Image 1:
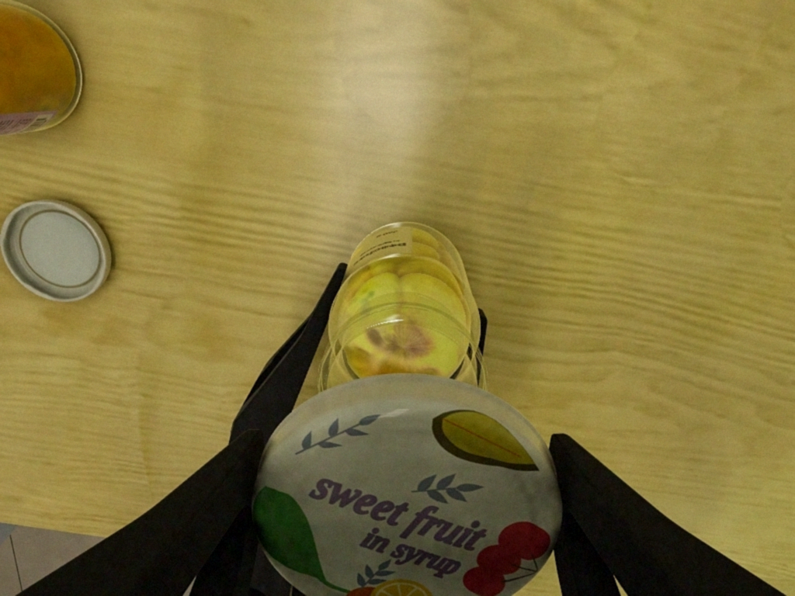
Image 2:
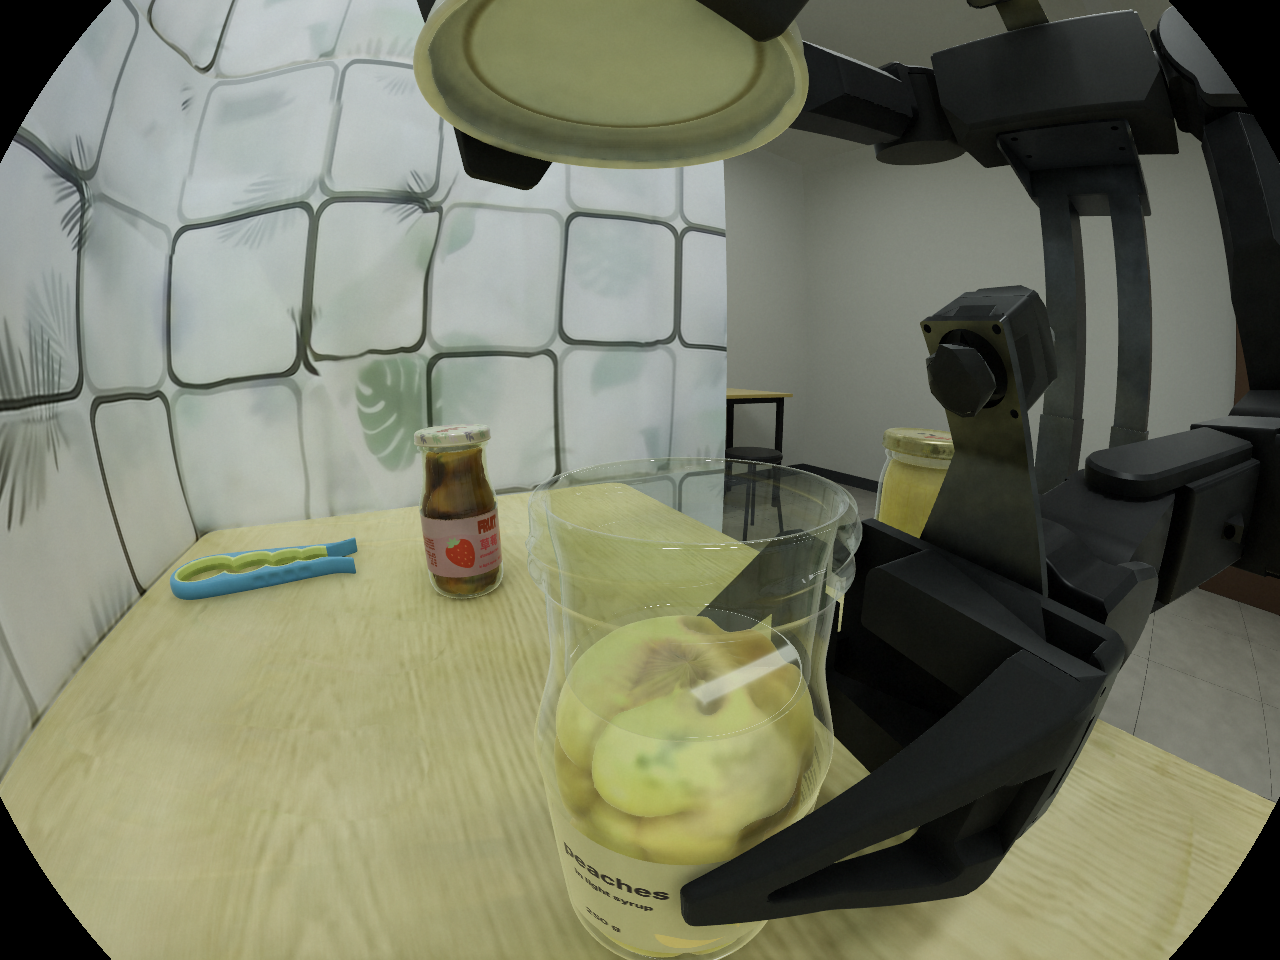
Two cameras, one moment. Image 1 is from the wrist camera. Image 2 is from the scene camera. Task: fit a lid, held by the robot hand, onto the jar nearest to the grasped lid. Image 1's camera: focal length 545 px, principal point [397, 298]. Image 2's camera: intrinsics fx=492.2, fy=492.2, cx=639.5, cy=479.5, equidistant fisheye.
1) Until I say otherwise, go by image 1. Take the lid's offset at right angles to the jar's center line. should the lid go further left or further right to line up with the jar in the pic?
further left
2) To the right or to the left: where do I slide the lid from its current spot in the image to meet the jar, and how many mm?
To the left, 1 mm
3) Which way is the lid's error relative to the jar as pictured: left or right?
Right
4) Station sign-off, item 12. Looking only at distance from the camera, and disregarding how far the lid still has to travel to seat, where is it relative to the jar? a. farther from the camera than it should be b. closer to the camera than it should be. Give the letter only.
b
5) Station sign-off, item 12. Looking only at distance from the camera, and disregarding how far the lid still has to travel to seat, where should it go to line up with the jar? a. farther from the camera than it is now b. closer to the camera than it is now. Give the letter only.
a
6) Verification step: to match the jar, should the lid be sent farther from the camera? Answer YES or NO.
YES
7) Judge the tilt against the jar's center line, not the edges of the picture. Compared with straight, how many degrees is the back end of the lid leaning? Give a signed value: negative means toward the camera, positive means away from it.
+5°
